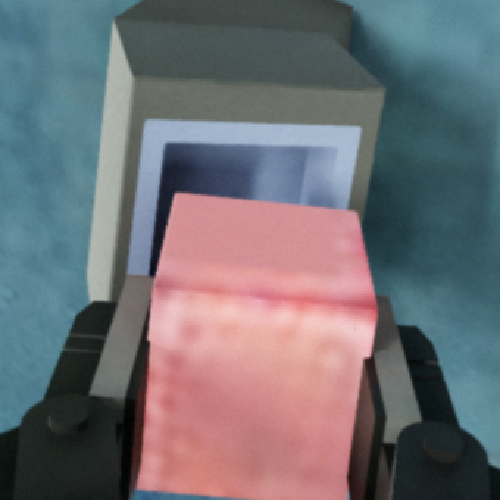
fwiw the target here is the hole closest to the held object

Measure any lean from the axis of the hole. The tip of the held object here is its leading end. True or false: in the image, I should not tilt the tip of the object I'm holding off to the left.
False

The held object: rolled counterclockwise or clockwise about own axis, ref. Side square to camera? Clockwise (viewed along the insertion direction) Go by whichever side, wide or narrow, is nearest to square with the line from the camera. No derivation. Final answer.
clockwise

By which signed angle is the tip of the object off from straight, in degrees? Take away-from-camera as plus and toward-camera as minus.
+7°

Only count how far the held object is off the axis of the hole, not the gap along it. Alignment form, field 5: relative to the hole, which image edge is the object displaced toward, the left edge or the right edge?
Left edge

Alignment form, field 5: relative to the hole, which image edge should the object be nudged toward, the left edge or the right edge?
Right edge

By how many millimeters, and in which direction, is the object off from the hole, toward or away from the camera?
4.4 mm away from the camera

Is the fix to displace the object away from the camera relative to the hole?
No

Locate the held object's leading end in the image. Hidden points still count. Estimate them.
[255, 287]

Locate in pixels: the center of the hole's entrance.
[241, 230]

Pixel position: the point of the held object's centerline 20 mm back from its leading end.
[253, 349]

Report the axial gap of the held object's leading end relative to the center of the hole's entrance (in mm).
13.4

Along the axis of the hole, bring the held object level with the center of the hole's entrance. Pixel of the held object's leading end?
[240, 251]

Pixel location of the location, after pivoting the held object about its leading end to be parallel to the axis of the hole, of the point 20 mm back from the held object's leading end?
[282, 350]
